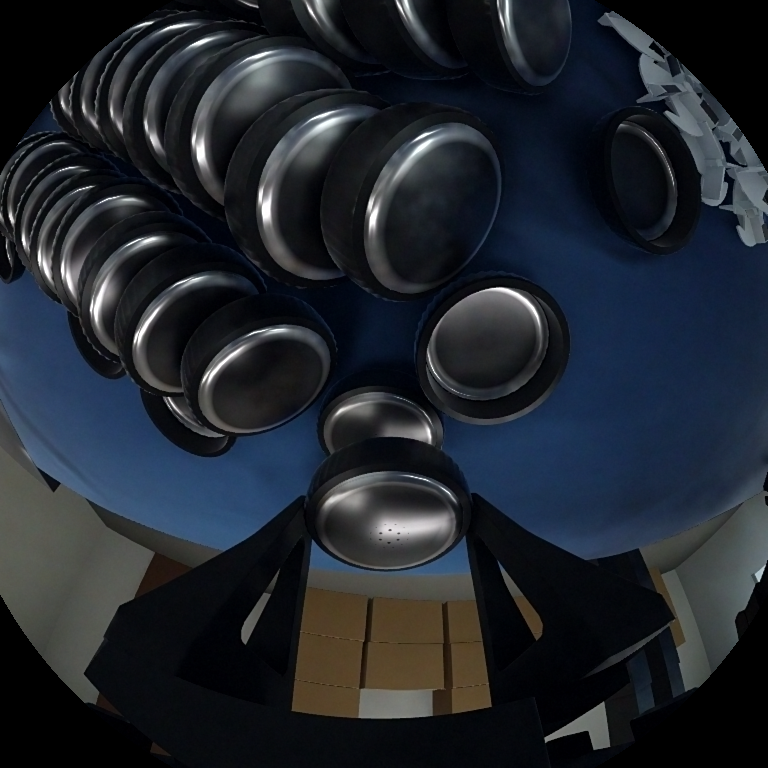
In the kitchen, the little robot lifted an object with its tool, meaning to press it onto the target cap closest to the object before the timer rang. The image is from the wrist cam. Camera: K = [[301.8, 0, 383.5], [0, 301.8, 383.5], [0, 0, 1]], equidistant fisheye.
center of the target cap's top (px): (379, 445)
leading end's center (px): (388, 502)
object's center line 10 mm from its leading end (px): (388, 522)
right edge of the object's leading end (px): (465, 501)
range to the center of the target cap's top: 12.8 cm
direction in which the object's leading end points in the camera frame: [-0.02, -0.37, 0.93]
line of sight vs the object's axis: 44 degrees
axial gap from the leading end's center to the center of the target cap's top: 27.7 mm
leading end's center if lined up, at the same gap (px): (375, 497)
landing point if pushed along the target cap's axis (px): (390, 449)
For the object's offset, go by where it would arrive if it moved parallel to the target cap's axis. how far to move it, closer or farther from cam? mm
closer, 2.1 mm
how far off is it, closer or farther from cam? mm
farther, 2.1 mm
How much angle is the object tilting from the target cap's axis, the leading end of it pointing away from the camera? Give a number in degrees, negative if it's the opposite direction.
10
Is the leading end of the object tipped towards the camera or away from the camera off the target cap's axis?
away
